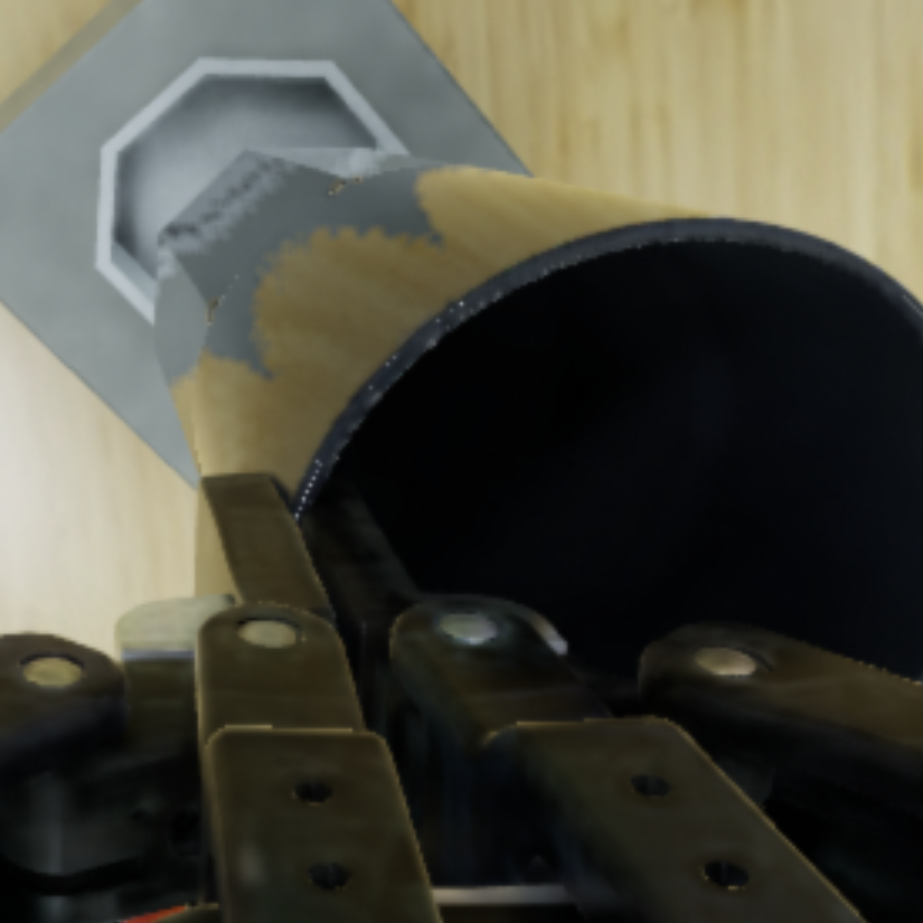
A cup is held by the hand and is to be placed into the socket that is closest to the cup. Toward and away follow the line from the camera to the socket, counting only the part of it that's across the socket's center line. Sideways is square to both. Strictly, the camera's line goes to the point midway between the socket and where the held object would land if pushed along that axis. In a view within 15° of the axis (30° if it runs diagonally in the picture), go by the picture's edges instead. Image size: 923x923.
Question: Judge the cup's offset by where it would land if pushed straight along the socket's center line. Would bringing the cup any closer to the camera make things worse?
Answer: No
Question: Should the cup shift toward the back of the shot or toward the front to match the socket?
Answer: Toward the front
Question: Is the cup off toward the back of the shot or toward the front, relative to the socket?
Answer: Toward the back
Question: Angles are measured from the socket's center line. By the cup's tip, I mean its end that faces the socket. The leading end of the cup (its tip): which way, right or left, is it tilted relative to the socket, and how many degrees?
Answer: Left, 10.1°
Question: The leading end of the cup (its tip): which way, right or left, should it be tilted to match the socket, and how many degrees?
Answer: Right, 10.1°
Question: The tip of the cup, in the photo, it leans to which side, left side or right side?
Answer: left
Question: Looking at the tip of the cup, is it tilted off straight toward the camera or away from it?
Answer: Away
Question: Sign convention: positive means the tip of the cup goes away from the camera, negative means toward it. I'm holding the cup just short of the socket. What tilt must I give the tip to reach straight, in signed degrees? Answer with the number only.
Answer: -5.9
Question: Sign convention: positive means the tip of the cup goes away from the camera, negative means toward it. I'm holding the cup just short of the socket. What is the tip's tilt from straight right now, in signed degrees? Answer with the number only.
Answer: 5.9
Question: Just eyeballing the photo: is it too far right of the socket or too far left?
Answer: It's too far right.
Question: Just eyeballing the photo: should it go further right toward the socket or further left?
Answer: It should go further left.
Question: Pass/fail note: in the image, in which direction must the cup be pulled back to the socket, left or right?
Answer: Left
